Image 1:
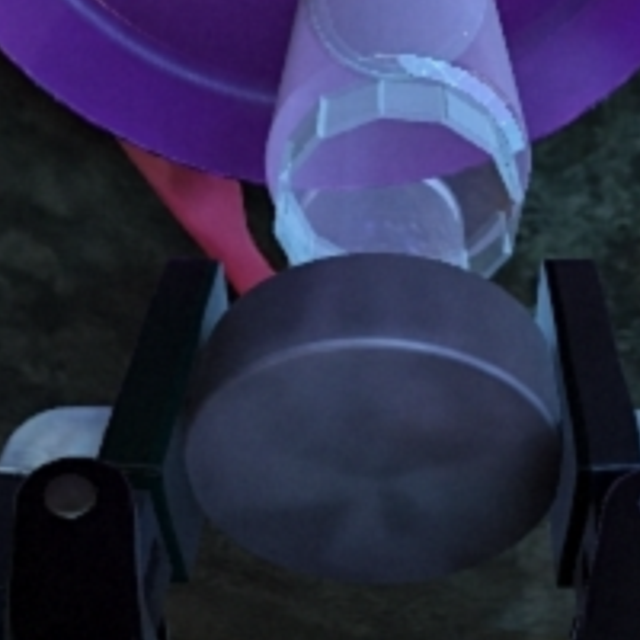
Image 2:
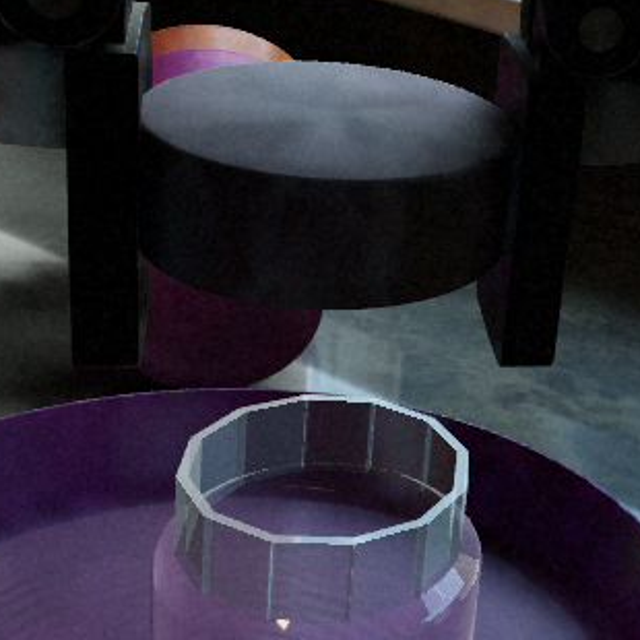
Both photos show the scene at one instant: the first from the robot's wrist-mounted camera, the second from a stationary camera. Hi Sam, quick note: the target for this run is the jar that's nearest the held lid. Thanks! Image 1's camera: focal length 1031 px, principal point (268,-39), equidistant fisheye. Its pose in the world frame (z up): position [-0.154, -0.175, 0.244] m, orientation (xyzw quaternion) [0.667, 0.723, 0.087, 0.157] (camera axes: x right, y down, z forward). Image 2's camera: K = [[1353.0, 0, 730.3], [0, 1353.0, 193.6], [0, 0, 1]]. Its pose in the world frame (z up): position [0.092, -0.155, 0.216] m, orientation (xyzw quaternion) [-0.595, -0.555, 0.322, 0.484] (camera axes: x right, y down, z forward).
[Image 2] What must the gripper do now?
Move the held lid 2.2 mm to the right and 2.6 mm further from the camera. Then guide it straight on.
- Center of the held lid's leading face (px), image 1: (377,388)
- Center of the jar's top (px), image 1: (397,219)
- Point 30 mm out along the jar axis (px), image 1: (396,353)
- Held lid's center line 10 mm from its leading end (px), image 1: (373,448)
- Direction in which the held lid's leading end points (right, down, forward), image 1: [0.12, -0.36, 0.93]
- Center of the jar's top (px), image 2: (328,463)
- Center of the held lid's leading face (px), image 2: (325,231)
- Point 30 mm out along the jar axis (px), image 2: (342,253)
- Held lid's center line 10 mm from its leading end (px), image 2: (329,153)
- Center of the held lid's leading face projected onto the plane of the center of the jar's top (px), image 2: (310,473)
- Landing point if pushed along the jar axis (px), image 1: (382,232)
